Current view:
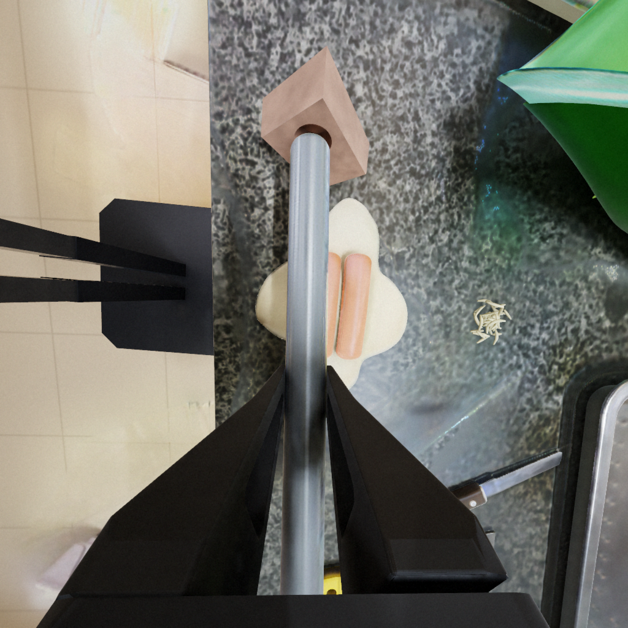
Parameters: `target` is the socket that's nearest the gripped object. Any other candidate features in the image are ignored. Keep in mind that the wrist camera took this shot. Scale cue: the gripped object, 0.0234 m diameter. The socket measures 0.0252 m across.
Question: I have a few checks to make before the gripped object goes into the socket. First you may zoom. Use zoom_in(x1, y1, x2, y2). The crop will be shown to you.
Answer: zoom_in(130, 30, 510, 410)
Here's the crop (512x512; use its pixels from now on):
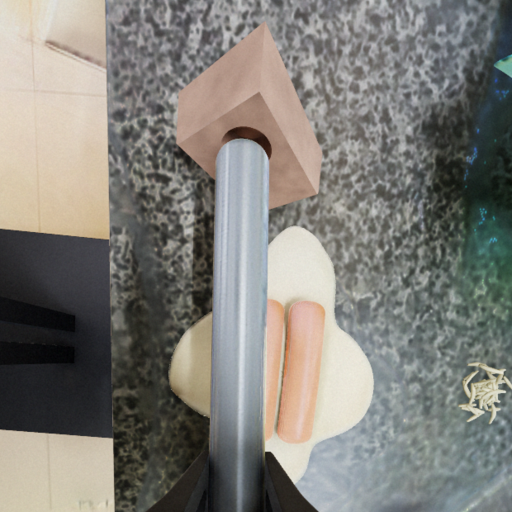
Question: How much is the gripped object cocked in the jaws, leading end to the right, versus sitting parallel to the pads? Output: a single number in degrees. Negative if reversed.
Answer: 0
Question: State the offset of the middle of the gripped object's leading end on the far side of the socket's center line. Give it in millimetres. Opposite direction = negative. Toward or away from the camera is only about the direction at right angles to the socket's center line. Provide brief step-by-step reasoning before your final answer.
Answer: Leading end at [242, 165], socket at [246, 150]
Gap along the axis ≈ 17.8 mm
Pushed straight in, it lands at [245, 120]
Its miss has a component of 29.5 px nearer to the camera
Scale that way ≈ 1.94 px/mm
Offset = 29.5 / 1.94 = 15.2 mm
Final answer: -15.2
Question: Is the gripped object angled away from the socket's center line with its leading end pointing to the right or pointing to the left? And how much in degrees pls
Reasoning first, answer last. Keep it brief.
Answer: Leading end at [242, 165]
50 mm back along its center line: [240, 277]
If it were straight, that would be at [233, 282]
The difference has a component of 6.2 px to the right
At about 2.25 px/mm, that's 6.2 / 2.25 = 2.8 mm
Its rear end leans asin(2.8 / 50) = 3° that way, so its leading end points to the left
Final answer: Left, 3°
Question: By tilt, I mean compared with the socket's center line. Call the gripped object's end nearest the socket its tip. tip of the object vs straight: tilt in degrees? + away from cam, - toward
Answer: +8°
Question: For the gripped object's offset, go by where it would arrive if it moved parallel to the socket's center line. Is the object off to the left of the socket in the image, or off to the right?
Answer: It's off to the left.
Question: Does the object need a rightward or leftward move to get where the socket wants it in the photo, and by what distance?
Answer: Rightward, 1.2 mm
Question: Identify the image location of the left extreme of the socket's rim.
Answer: [220, 146]
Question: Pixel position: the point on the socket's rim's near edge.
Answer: [248, 126]
